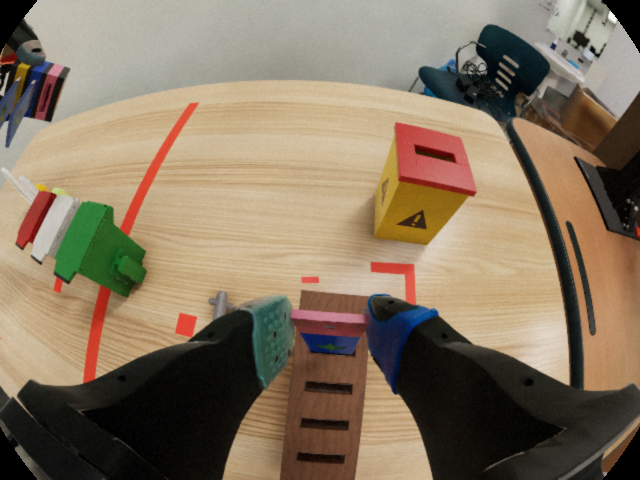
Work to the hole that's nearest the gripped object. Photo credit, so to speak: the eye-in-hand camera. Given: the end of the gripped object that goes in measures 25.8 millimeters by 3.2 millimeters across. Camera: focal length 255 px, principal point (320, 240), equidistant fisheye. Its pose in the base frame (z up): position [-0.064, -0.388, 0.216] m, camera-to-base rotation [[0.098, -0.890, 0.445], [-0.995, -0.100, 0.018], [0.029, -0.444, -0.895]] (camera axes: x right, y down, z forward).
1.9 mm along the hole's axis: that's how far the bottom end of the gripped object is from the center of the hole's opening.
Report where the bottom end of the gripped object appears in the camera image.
(331, 350)

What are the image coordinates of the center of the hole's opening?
(331, 350)

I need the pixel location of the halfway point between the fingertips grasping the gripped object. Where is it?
(330, 299)

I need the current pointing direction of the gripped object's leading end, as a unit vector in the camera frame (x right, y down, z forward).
[0.05, 0.55, 0.83]

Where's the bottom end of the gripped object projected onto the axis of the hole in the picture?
(331, 350)

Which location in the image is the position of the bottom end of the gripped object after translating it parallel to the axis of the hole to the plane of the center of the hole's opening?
(331, 350)

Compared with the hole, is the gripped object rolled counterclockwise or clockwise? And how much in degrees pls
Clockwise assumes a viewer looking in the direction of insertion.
0°

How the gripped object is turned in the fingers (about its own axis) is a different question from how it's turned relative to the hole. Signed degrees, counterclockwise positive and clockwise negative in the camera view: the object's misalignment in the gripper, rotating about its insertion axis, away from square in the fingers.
-6°

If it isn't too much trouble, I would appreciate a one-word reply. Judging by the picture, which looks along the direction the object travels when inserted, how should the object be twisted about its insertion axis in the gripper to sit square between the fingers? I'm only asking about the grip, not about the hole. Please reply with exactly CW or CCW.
CCW

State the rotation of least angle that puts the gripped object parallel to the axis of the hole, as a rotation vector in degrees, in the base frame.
[5, -6, 0]

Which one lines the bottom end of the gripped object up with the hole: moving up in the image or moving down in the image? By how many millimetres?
Up, 0.3 mm

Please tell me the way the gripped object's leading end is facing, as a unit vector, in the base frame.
[-0.11, -0.09, -0.99]

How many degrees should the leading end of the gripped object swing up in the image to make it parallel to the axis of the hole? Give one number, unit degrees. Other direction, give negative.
7

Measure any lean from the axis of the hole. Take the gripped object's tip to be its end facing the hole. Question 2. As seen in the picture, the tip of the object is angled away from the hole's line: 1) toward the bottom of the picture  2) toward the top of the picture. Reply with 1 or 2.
1

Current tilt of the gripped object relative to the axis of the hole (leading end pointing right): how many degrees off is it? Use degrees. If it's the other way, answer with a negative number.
4

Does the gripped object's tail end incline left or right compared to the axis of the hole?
Left

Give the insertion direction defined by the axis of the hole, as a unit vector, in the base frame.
[0.00, 0.00, -1.00]
